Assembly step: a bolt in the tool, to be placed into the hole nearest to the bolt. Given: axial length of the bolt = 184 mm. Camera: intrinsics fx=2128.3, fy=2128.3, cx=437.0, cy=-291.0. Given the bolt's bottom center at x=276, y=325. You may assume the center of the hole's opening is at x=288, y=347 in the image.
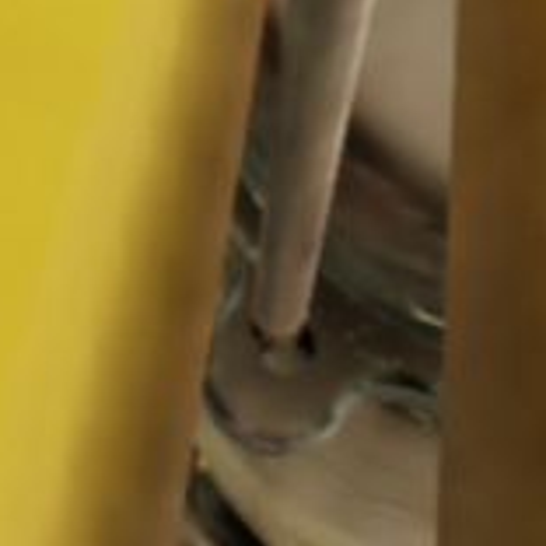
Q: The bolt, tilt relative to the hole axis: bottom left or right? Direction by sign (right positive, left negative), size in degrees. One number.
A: -1

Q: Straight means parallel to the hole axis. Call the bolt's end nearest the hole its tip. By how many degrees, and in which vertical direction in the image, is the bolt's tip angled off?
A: 2° up

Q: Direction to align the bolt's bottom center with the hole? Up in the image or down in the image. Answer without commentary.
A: Up

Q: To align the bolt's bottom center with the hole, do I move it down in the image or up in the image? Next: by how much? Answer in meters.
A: Up, 0.002 m

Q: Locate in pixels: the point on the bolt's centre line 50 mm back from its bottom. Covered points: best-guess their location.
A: x=297, y=196

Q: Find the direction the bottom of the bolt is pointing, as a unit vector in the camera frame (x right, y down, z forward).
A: [-0.10, 0.47, 0.88]

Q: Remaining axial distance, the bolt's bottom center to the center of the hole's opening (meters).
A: Hard to tell when looking along the axis: probably 0.001 to 0.026 m. A side view would settle it.

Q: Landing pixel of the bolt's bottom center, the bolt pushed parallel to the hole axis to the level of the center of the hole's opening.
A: x=272, y=362

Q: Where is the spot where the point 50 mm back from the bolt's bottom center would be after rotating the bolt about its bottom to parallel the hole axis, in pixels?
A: x=293, y=170
